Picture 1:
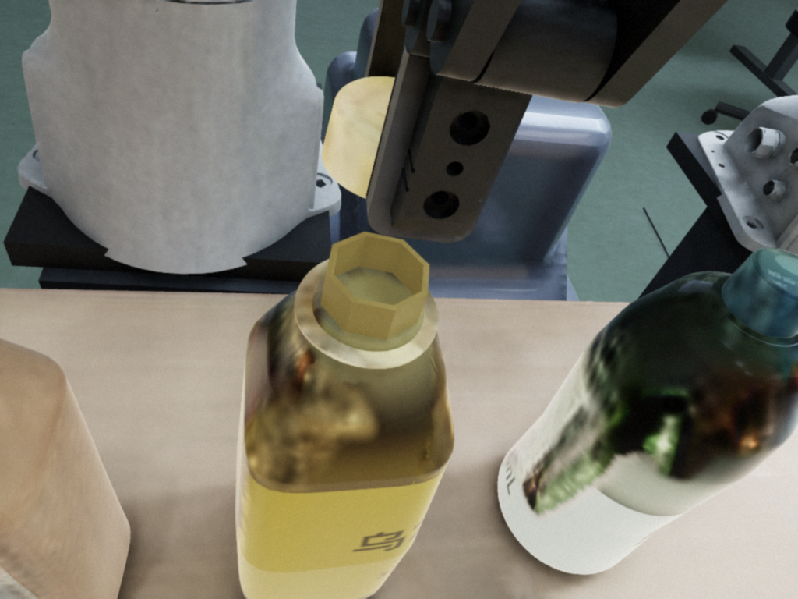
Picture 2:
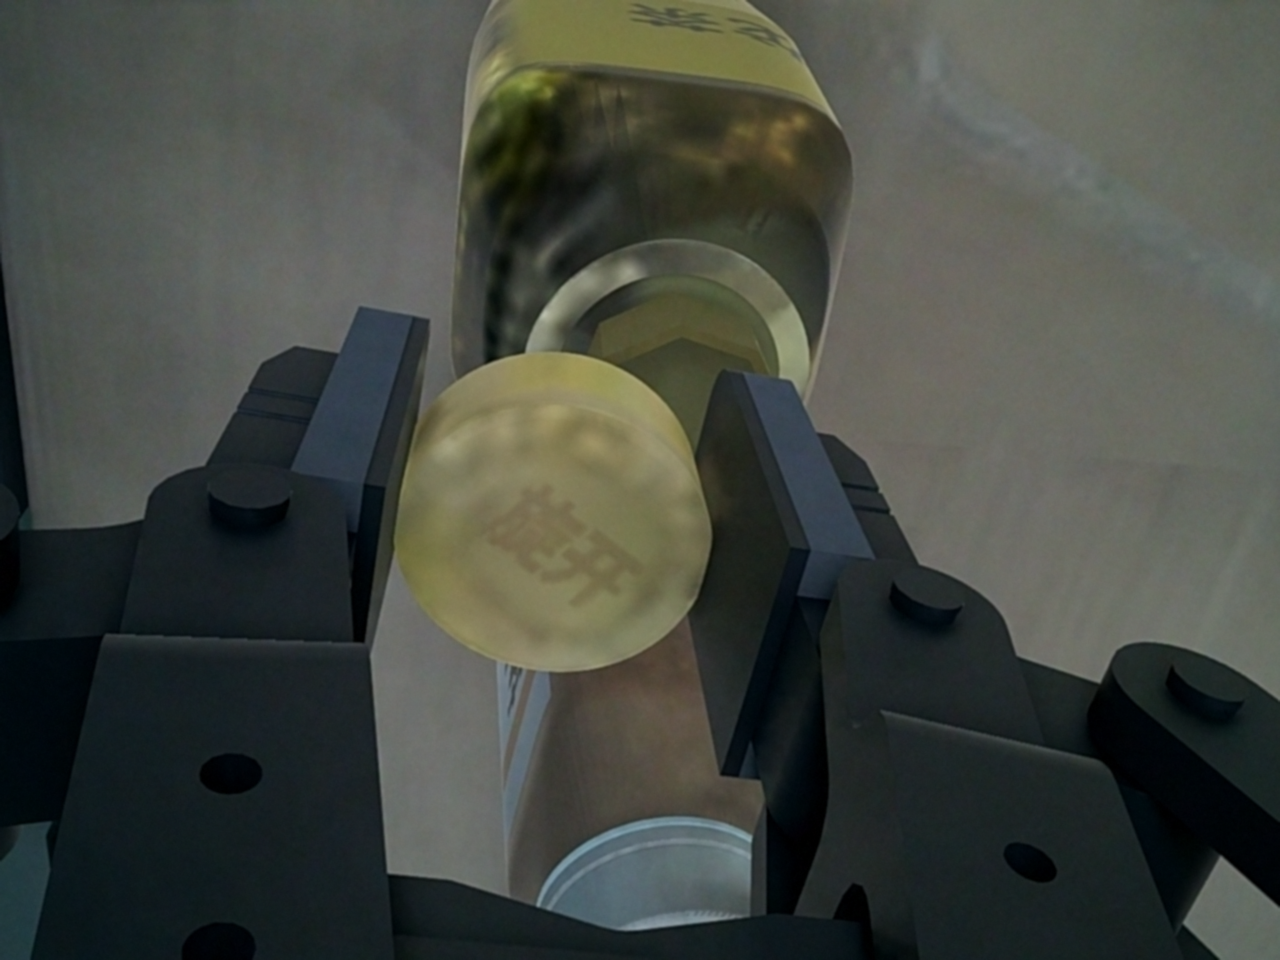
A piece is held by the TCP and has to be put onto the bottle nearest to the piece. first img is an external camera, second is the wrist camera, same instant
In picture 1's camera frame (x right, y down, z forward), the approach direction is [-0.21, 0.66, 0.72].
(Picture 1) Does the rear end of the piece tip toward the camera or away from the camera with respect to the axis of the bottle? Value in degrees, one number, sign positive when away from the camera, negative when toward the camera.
2

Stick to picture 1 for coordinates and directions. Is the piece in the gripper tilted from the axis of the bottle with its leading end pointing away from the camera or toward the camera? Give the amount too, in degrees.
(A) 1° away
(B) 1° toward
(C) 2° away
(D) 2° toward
D

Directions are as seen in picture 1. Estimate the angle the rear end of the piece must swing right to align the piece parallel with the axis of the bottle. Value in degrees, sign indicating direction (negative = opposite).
-1

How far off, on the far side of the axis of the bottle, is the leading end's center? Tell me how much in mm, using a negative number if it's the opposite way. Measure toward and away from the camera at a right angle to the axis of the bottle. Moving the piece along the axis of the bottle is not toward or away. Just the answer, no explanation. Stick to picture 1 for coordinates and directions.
15

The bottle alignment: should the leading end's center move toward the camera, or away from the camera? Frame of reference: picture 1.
Toward

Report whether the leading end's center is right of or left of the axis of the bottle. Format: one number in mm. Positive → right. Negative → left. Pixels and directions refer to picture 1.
-4

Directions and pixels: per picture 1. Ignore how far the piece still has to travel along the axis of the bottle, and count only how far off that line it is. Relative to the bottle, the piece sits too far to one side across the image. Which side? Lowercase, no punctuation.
left
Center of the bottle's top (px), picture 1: (379, 268)
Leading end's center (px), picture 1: (386, 166)
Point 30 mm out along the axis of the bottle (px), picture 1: (407, 159)
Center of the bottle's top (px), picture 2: (681, 425)
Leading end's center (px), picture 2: (549, 481)
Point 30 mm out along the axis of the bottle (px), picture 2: (712, 568)
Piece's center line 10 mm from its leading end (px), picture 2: (548, 529)
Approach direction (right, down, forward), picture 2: [-0.07, -0.49, 0.87]
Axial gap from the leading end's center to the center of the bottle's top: 17 mm
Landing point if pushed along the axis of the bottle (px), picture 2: (548, 408)
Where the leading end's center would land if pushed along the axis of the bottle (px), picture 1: (373, 223)

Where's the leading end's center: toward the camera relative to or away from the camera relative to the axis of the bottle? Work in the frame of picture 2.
Toward

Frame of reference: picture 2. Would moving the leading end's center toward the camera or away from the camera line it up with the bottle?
Away
